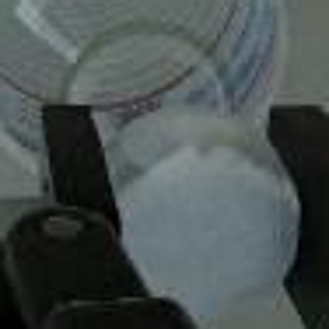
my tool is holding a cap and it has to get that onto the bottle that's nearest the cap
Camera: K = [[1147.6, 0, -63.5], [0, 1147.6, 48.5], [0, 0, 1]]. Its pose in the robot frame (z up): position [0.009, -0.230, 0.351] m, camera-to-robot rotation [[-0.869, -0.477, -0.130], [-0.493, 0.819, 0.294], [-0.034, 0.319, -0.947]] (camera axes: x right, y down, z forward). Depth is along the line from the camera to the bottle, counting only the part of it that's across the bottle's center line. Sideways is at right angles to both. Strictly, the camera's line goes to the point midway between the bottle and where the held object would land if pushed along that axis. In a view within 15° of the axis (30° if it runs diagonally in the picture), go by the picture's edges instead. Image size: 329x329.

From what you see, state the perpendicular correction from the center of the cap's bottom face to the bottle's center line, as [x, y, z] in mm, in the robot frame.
[5.5, -3.9, 0.0]

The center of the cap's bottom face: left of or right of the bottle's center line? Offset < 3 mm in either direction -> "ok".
ok

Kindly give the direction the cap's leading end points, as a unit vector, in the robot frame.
[0.02, 0.00, -1.00]

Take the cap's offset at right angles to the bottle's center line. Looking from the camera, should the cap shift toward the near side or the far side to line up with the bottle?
Near side

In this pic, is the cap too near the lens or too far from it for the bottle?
Too far

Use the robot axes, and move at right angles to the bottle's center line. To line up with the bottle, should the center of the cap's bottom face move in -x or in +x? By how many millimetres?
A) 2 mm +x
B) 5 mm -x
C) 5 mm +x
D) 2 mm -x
C

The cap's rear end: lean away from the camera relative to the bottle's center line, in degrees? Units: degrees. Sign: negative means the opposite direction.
1
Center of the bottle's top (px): (155, 132)
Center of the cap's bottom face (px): (183, 197)
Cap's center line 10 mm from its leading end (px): (197, 232)
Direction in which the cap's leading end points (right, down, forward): [0.02, -0.33, 0.94]
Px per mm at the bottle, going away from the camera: 6.3
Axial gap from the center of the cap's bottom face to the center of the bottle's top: 9 mm
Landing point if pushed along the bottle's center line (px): (172, 170)
